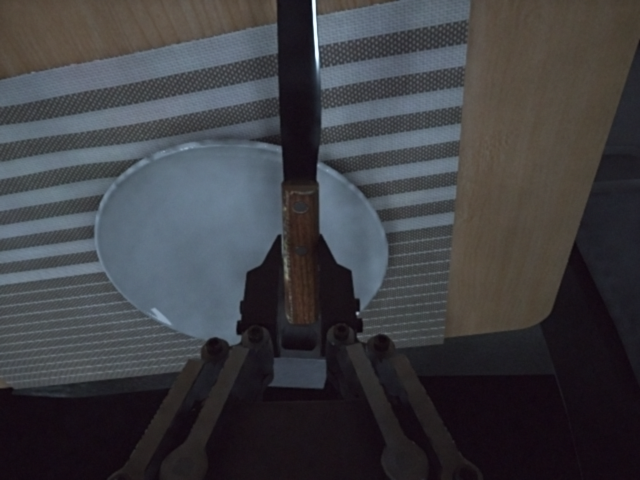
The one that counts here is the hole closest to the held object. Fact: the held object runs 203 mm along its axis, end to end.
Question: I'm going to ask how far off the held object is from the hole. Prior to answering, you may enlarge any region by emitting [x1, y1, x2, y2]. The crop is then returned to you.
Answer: [190, 190, 390, 390]
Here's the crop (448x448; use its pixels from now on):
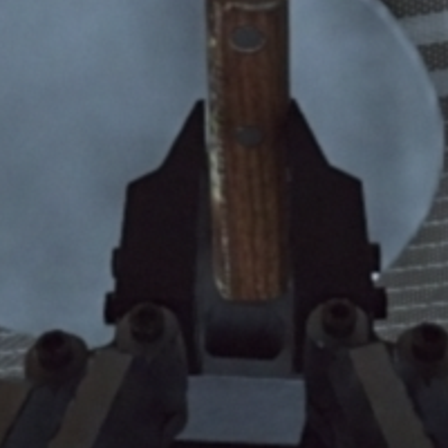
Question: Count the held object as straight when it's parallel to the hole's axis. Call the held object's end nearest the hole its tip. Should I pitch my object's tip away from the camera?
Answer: No.
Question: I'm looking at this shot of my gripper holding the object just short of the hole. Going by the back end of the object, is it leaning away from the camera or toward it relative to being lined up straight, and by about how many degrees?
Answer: Toward the camera, 5°
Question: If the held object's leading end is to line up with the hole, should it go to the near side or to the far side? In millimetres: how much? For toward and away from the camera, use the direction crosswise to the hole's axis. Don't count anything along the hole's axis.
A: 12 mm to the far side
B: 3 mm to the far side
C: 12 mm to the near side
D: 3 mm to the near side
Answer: B
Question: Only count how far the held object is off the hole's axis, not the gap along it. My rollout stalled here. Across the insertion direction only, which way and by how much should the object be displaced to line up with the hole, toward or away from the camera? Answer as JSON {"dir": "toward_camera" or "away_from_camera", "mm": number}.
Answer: {"dir": "away_from_camera", "mm": 3}
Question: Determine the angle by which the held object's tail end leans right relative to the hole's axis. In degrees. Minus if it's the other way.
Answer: -6
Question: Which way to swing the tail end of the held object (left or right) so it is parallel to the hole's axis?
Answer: Right
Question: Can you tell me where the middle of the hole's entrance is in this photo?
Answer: [243, 332]
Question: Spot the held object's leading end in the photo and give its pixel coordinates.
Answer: [252, 283]
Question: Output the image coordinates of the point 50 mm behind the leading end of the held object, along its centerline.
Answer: [250, 157]
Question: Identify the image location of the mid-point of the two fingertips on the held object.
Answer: [249, 103]
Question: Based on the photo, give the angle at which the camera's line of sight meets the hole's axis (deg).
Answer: 34°
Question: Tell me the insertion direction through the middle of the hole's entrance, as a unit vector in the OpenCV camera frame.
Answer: [-0.14, 0.73, 0.67]
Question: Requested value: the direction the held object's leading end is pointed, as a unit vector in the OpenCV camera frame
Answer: [-0.02, 0.68, 0.73]
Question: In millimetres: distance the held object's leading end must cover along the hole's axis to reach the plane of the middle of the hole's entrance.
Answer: 27 mm
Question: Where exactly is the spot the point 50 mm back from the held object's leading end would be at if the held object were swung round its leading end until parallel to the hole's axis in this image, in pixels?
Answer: [277, 146]
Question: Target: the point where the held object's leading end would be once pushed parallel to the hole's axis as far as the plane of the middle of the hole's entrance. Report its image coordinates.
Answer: [242, 342]
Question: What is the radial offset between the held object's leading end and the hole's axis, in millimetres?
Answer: 3 mm
